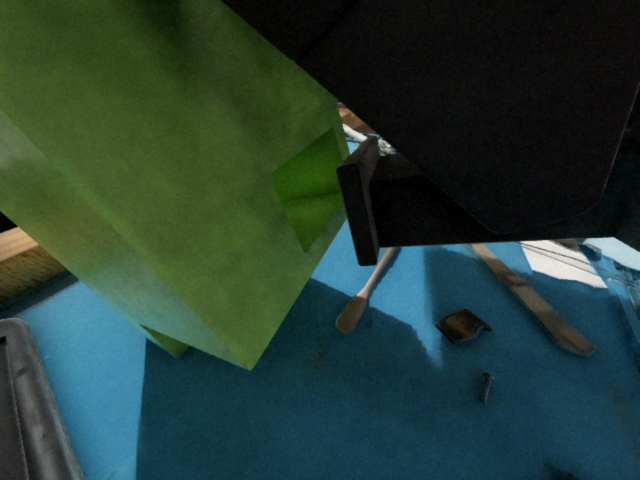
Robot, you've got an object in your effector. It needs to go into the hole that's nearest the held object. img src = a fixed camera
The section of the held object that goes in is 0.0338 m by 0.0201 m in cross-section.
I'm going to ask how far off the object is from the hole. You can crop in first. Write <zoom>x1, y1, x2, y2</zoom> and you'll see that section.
<zoom>190, 40, 510, 360</zoom>
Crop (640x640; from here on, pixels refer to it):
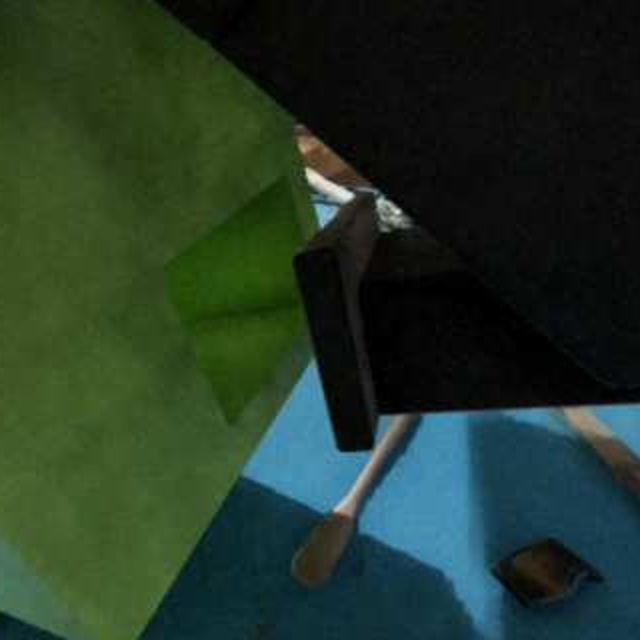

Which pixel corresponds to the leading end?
[343, 301]

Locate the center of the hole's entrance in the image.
[261, 286]

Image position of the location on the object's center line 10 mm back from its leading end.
[434, 285]

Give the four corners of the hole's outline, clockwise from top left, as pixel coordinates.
[151, 261], [286, 173], [322, 301], [230, 429]

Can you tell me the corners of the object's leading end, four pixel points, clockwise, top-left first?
[282, 244], [350, 195], [373, 329], [333, 456]

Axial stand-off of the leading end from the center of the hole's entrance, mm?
11.7 mm

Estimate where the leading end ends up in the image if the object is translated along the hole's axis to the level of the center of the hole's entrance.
[259, 314]

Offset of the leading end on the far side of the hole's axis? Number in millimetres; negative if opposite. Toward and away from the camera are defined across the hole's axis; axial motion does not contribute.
-1.8

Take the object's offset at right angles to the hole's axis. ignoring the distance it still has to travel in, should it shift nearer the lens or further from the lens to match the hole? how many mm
further from the lens, 1.8 mm

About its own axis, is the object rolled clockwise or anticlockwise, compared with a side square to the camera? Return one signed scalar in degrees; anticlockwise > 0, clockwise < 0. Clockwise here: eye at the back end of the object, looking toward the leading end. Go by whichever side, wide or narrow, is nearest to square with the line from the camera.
16

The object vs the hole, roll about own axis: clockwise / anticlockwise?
Clockwise

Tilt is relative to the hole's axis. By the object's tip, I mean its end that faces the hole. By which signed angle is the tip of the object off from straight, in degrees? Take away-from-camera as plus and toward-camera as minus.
-8°

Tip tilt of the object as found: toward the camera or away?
As found, the tip is tilted 8° toward the camera.

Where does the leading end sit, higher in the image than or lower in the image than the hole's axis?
Lower
